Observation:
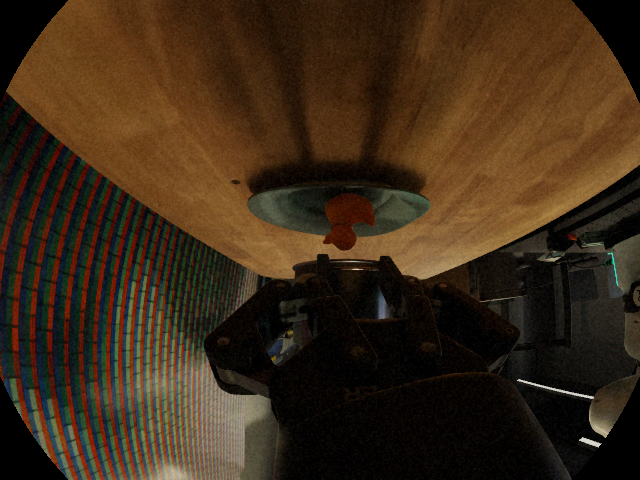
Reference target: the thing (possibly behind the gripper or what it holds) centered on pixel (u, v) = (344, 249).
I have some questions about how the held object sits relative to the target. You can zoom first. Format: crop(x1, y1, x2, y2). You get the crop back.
crop(280, 190, 430, 340)
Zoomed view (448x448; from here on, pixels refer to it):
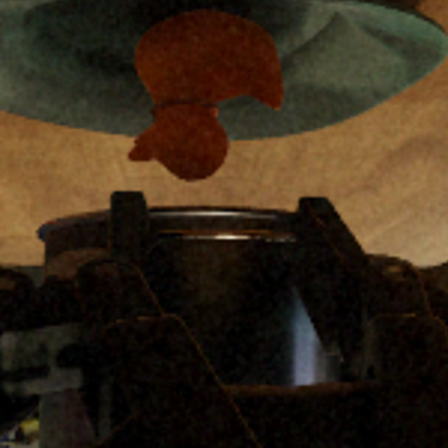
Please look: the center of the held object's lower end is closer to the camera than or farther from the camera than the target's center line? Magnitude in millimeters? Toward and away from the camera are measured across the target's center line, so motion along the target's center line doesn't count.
Can't tell exactly from this view: somewhere between 5.0 mm closer and 10.0 mm farther. I'd look again from closer, or from another side.
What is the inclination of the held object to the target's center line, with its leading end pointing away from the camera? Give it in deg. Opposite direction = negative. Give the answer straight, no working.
-1
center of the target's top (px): [191, 176]
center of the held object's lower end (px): [191, 235]
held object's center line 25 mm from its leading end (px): [191, 316]
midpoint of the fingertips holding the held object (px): [217, 228]
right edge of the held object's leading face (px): [344, 234]
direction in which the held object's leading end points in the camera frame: [0.02, -0.96, 0.28]
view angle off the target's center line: 75 deg
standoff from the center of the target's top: 18.5 mm
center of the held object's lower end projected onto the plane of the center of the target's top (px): [191, 178]
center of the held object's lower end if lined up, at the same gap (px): [191, 234]
